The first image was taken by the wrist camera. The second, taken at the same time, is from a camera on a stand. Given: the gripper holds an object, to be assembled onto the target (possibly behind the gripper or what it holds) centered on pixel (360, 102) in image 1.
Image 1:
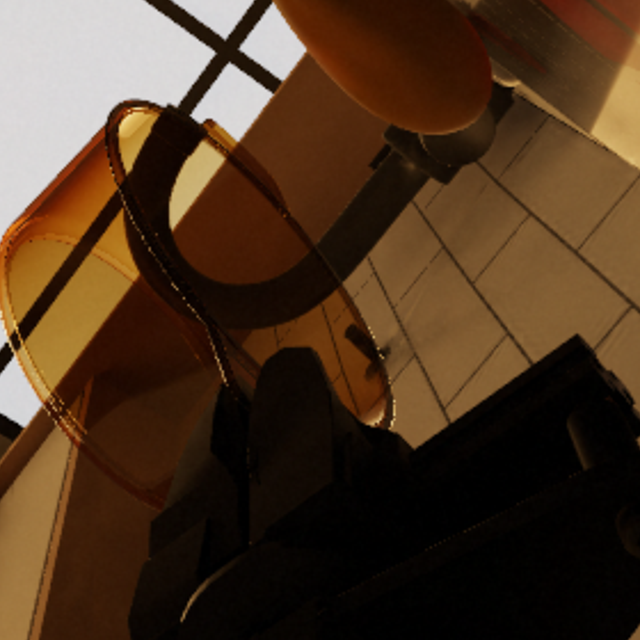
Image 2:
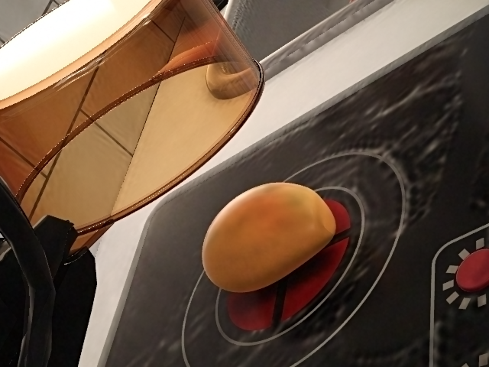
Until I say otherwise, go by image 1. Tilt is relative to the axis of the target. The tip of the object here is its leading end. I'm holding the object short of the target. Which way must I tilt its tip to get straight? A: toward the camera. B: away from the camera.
B
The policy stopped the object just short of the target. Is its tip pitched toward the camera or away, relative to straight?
Its tip is pitched toward the camera.
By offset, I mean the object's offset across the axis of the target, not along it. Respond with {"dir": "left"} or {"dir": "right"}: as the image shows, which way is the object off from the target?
{"dir": "right"}
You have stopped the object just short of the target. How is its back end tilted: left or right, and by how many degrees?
Left, 13°
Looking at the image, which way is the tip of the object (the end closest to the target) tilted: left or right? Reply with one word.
right
